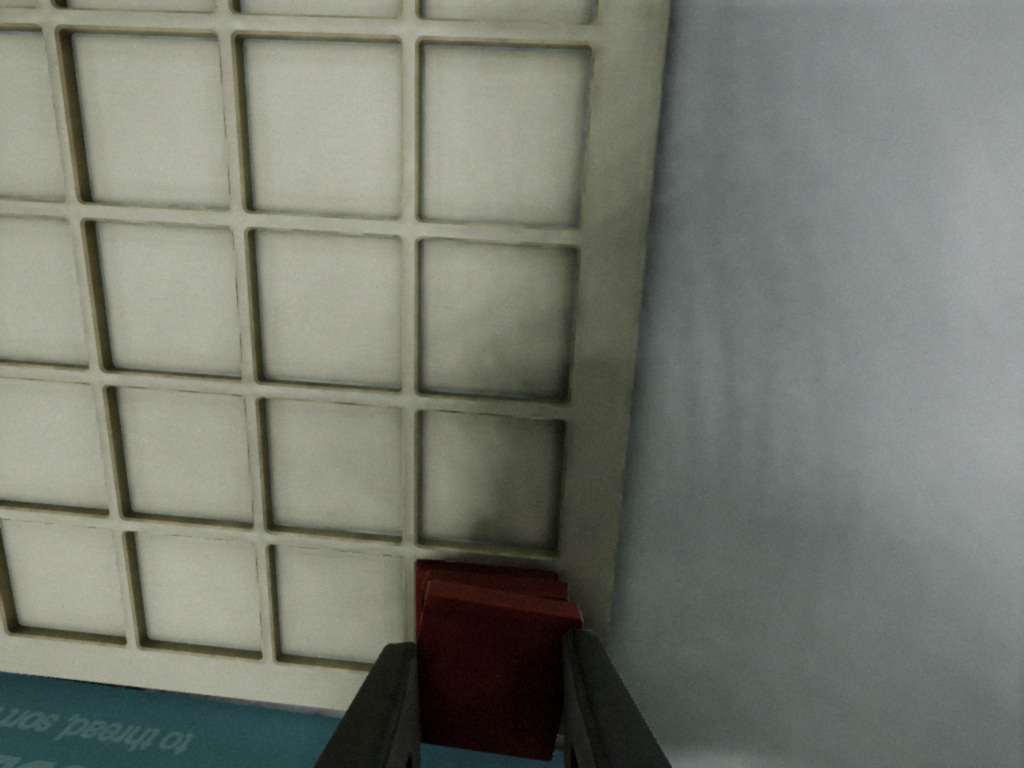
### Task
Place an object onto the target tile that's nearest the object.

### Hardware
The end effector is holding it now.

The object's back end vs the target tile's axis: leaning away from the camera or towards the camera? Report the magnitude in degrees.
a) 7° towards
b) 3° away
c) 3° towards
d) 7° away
a
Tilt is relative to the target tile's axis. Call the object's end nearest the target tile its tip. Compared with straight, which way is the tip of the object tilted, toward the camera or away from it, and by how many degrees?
Away from the camera, 7°
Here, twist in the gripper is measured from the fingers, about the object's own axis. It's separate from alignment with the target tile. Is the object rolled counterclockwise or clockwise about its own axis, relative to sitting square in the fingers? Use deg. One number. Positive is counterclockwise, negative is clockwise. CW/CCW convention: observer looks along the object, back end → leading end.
-12
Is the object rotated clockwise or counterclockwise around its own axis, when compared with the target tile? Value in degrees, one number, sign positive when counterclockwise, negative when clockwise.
-8
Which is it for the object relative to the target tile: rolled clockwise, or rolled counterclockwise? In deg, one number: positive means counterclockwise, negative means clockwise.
-8
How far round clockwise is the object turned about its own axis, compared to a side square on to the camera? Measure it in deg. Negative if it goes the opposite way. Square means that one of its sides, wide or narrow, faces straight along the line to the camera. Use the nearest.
12
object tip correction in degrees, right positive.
6
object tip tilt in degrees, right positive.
-6
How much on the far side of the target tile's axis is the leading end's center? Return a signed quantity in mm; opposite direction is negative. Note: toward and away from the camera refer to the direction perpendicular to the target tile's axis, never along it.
-2.3
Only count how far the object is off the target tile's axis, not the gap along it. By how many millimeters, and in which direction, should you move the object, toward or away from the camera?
2.3 mm away from the camera
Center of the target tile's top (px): [491, 655]
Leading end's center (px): [490, 660]
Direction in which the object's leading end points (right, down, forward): [-0.04, -0.14, 0.99]
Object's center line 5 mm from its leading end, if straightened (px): [486, 682]
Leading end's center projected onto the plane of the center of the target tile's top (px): [493, 644]
